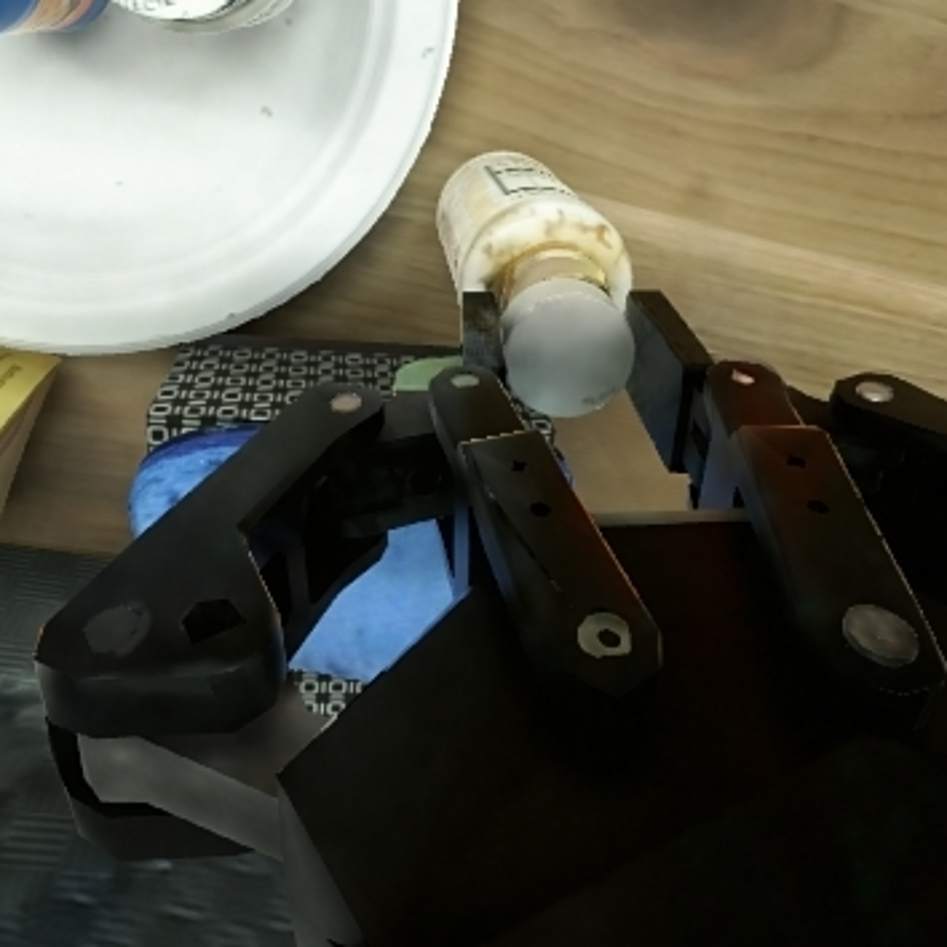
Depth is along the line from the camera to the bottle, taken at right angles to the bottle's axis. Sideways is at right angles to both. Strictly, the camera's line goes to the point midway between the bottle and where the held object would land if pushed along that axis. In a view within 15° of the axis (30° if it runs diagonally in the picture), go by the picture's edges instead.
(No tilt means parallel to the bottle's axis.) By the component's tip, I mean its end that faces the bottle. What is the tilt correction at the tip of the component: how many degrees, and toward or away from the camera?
5° toward the camera

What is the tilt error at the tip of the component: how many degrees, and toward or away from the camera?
5° away from the camera

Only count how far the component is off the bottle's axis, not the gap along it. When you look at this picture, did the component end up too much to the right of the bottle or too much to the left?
left

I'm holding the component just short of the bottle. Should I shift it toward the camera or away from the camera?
I should shift it toward the camera.

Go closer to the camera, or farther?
Closer.

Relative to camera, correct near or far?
Near
